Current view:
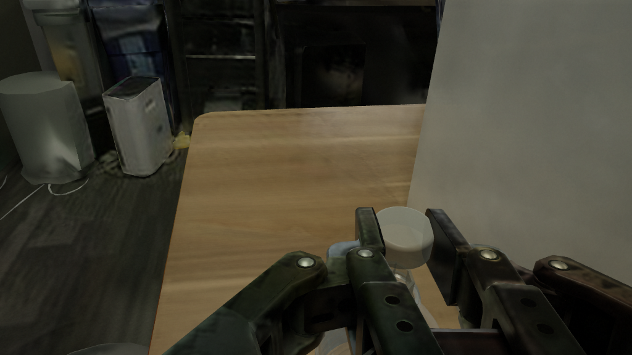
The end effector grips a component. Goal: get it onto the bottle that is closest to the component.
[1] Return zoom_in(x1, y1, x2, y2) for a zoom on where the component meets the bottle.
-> zoom_in(340, 180, 500, 340)
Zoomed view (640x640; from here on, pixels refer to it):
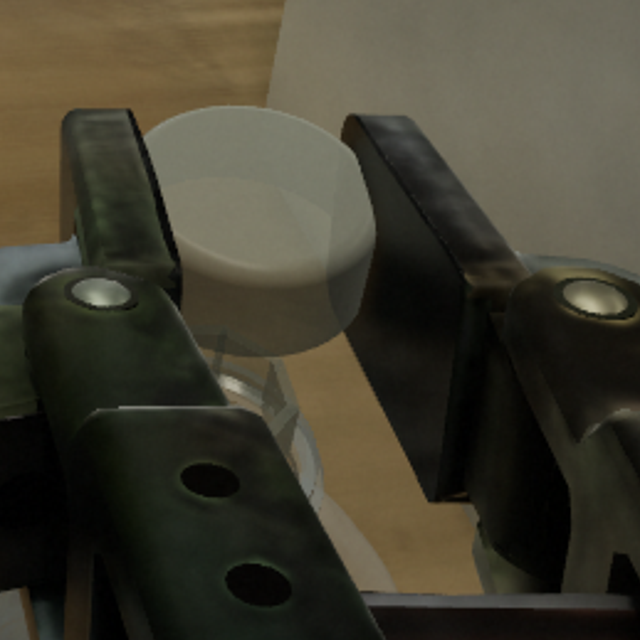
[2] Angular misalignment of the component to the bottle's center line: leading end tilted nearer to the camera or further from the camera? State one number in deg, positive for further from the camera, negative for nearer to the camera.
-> +5
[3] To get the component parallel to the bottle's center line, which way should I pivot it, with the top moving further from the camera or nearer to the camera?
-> Further
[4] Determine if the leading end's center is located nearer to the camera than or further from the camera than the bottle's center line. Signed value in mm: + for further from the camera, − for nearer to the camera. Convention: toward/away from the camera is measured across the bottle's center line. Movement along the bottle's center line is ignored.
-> -6
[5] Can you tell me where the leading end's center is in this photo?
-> [238, 262]
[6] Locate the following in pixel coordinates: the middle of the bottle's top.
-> [209, 384]
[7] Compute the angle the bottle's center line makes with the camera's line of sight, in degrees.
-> 46
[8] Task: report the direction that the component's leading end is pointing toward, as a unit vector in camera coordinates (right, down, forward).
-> [0.00, 0.80, 0.59]
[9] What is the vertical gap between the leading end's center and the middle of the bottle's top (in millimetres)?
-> 24
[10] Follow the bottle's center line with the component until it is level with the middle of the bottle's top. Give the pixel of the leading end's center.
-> [207, 425]
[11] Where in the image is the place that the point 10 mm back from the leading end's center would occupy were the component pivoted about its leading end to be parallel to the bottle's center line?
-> [253, 185]
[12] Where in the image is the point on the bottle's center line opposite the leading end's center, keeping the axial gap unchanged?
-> [240, 222]
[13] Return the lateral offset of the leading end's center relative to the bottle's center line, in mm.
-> 6
